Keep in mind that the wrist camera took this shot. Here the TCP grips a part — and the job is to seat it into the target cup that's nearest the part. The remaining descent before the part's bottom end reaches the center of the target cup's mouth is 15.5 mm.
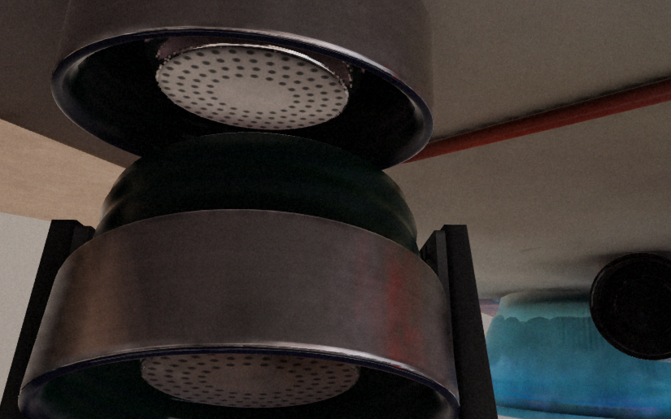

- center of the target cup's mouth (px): [250, 128]
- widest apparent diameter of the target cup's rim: 364 px
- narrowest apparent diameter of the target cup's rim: 134 px
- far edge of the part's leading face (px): [255, 289]
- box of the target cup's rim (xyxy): [61, 37, 423, 179]
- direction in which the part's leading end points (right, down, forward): [-0.02, -0.79, 0.61]
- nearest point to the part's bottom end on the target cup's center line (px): [241, 208]
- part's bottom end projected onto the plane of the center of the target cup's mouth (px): [270, 154]
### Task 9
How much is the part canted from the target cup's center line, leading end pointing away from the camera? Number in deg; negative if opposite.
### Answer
19
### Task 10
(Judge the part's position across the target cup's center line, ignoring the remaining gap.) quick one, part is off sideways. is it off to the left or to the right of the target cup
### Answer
to the right
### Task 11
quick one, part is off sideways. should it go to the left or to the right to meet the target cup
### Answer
to the left
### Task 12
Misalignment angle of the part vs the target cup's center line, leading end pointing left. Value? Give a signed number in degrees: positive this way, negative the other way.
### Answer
0
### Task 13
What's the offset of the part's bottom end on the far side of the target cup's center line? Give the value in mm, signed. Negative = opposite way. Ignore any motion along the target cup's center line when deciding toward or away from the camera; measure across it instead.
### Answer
13.3
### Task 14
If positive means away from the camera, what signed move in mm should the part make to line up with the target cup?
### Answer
-13.3 mm
